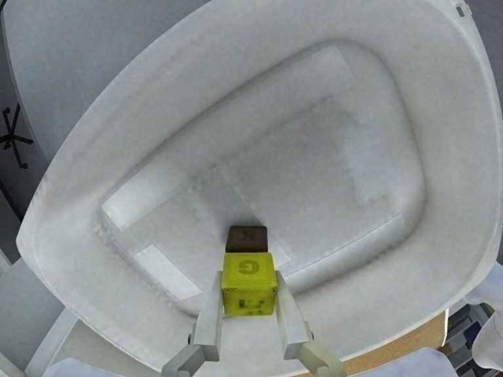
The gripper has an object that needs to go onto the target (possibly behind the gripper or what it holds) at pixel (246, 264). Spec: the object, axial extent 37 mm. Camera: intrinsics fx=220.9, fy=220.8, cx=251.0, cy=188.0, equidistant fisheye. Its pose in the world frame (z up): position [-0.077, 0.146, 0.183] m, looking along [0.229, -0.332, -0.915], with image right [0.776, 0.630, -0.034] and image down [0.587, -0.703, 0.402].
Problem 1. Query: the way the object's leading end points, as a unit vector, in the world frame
[-0.05, -0.05, -1.00]
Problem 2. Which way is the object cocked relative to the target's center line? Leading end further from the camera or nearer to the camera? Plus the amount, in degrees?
further, 1 deg
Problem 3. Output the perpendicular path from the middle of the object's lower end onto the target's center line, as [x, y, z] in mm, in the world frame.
[3.5, -7.1, 0.0]
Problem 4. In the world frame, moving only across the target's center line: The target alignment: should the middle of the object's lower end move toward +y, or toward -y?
-y
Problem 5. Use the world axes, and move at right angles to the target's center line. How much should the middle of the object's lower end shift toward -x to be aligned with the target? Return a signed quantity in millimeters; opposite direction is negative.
-4
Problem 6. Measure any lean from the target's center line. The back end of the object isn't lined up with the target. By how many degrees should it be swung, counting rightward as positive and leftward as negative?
-4°
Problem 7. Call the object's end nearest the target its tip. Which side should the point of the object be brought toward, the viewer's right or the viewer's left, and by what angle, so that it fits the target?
The viewer's right, 4°
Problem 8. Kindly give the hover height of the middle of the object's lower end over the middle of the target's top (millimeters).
13 mm
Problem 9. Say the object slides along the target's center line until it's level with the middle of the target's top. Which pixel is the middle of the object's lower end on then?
[248, 258]
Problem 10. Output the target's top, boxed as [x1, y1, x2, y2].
[225, 248, 267, 278]
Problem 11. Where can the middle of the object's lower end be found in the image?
[247, 268]
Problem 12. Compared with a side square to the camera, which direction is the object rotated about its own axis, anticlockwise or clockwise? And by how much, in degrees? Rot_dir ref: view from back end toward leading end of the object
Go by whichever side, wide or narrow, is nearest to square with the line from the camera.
clockwise, 2 deg
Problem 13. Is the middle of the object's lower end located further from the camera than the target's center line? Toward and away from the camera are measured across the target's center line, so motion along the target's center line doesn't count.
no
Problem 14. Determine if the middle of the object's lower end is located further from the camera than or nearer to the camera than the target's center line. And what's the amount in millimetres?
nearer, 8 mm
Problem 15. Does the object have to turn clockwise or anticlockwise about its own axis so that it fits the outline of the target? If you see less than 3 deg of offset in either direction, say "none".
none
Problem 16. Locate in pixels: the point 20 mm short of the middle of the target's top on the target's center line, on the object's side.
[245, 280]
